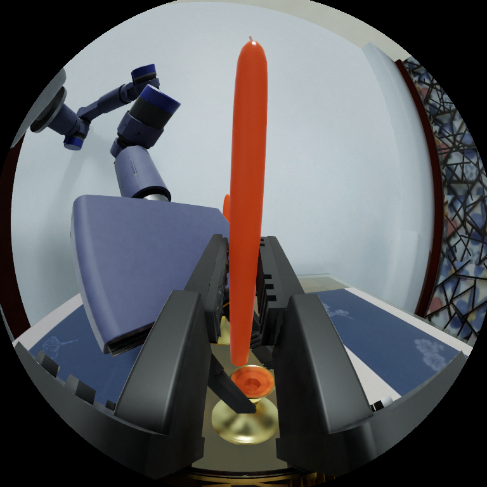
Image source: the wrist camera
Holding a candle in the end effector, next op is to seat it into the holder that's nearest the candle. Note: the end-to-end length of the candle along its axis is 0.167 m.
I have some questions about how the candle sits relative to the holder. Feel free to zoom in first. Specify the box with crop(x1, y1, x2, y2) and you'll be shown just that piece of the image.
crop(160, 290, 280, 410)
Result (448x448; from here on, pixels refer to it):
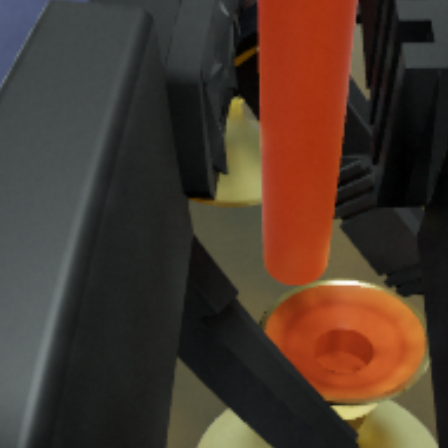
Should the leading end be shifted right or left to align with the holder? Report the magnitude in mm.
11.1 mm right
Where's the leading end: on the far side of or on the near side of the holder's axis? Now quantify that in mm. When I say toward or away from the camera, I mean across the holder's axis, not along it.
1.0 mm to the far side
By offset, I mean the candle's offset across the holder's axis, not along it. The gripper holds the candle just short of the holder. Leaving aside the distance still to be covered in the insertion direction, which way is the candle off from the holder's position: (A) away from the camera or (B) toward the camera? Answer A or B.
A
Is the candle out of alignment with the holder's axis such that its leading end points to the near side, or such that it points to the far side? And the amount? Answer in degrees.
18° to the far side
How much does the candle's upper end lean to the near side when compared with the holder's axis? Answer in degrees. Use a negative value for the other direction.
18
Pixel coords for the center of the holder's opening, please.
[345, 336]
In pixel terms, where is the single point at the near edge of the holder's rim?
[340, 395]
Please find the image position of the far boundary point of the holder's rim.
[349, 285]
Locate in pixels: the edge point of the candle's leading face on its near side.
[291, 287]
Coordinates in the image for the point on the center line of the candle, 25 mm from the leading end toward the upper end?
[298, 191]
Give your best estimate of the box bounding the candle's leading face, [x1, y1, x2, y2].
[263, 235, 327, 287]
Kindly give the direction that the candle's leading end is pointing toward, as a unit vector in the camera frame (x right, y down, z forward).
[-0.04, 0.91, 0.42]
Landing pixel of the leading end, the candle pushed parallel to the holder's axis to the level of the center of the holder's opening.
[290, 327]
